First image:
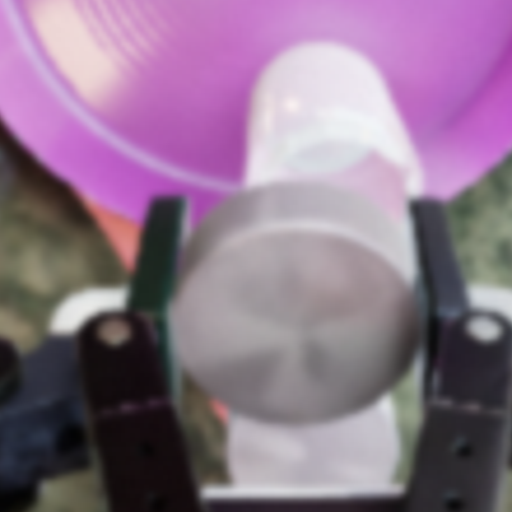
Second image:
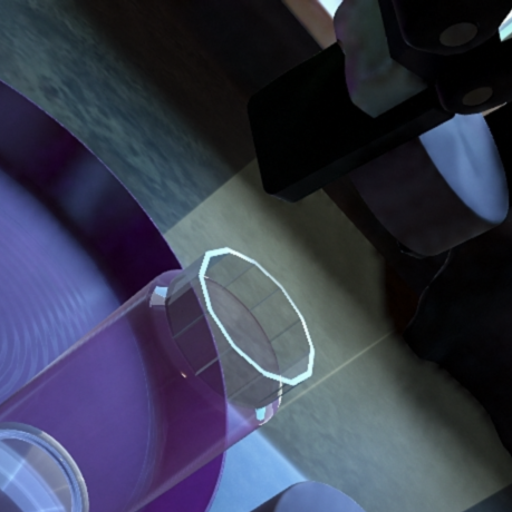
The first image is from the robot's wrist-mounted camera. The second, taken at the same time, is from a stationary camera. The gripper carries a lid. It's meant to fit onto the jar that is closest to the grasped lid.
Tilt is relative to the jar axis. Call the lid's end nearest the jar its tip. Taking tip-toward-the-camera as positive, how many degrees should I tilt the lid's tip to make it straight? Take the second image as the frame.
7 degrees
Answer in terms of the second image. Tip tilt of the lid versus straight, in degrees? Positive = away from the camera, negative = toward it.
+7°
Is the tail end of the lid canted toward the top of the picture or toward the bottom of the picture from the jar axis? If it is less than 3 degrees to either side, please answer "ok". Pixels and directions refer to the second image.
down
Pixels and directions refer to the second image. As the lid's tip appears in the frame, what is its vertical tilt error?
Tip tilted up
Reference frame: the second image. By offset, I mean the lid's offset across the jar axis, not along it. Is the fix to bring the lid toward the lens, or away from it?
Away from the lens, 6 mm.
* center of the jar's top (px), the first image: (337,211)
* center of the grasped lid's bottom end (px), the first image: (296,281)
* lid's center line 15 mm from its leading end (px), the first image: (297,332)
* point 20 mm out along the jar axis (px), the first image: (343,244)
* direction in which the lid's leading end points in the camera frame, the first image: [-0.01, -0.49, 0.87]
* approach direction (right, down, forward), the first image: [-0.03, -0.32, 0.95]
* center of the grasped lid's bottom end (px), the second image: (390,159)
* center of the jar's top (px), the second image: (259,314)
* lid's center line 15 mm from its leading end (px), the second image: (453,124)
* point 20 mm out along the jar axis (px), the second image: (324,266)
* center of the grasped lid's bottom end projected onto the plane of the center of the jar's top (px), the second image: (223,289)
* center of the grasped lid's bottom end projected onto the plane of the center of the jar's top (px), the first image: (291,192)
